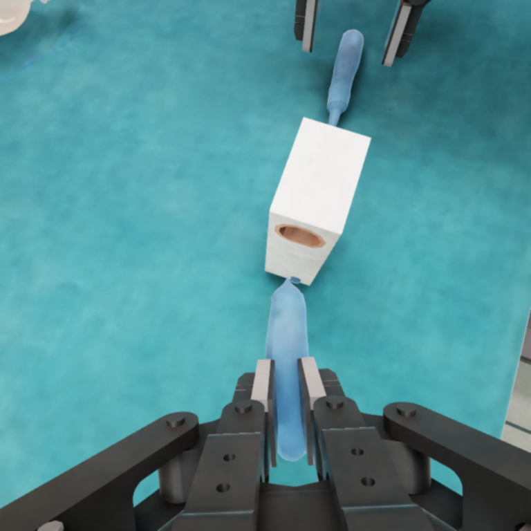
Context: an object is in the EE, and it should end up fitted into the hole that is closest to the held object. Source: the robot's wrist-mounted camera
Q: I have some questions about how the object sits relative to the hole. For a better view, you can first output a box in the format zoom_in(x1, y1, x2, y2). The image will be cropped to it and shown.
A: zoom_in(100, 130, 410, 440)
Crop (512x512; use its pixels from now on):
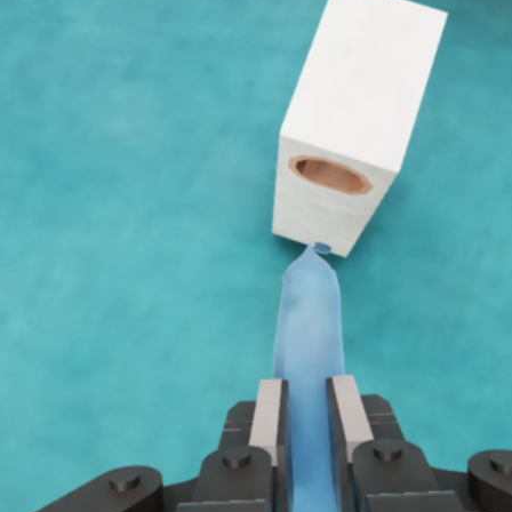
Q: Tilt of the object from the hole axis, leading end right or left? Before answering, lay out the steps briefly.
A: Leading end at [309, 241]
50 mm back along its center line: [307, 448]
If it were straight, that would be at [244, 436]
The difference has a component of 63.9 px right
At about 4.27 px/mm, that's 63.9 / 4.27 = 15.0 mm
Its back end leans asin(15.0 / 50) = 17° that way, so its leading end points left
Answer: Left
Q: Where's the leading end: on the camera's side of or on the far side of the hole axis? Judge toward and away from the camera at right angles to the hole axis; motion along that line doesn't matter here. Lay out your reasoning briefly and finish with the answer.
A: Leading end at [309, 241], hole at [329, 176]
Gap along the axis ≈ 15.8 mm
Pushed straight in, it lands at [328, 185]
Its miss has a component of 9.6 px away from the camera
Scale that way ≈ 1.34 px/mm
Offset = 9.6 / 1.34 = 7.2 mm
Answer: Far side
